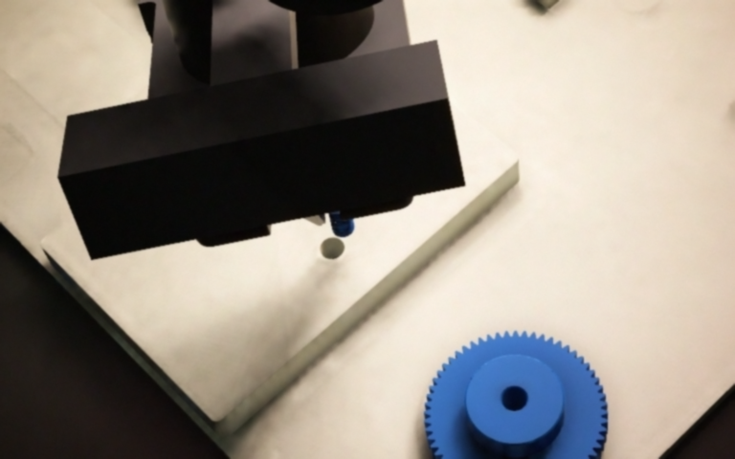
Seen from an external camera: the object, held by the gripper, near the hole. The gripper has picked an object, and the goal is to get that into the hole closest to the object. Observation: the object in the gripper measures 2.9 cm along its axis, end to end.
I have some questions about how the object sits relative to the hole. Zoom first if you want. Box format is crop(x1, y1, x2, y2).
crop(290, 180, 390, 280)
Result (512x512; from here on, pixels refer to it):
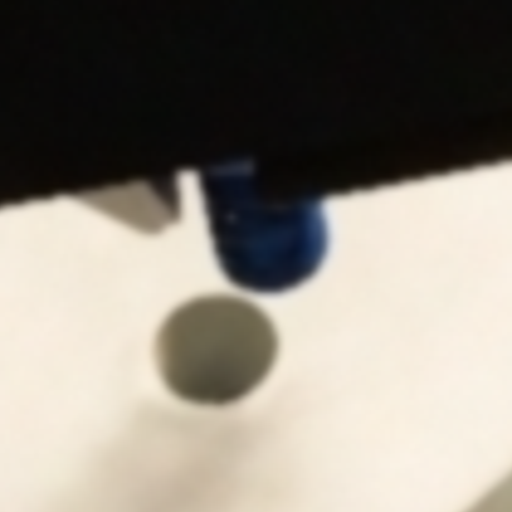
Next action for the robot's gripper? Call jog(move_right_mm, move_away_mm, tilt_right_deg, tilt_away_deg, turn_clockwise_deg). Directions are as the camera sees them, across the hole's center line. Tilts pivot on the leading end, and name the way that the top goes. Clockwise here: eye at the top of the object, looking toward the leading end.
jog(-5.8, -0.3, -1, 2, 0)
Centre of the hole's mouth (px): [214, 348]
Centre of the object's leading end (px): [272, 246]
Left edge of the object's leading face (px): [216, 260]
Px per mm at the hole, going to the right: 14.0
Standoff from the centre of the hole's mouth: 11 mm
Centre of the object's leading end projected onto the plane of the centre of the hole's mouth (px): [292, 324]
